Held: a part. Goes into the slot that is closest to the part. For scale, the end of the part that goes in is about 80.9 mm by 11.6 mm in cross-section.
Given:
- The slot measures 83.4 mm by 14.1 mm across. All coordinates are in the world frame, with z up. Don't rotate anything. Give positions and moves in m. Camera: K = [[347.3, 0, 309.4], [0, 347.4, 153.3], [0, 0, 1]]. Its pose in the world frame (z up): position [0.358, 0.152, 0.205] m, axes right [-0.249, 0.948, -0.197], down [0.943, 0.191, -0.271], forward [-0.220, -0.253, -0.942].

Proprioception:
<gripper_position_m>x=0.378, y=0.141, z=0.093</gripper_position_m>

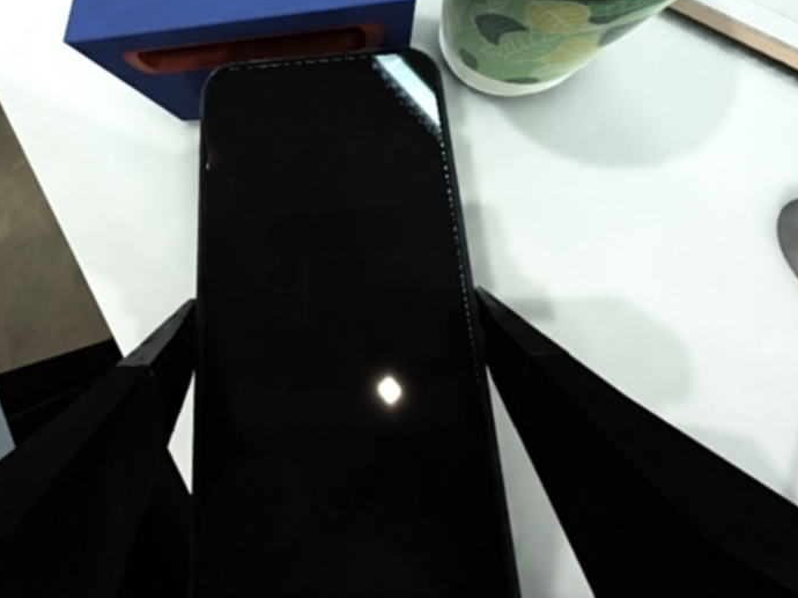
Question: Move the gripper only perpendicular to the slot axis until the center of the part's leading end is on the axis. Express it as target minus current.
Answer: x=0.006, y=-0.024, z=0.003
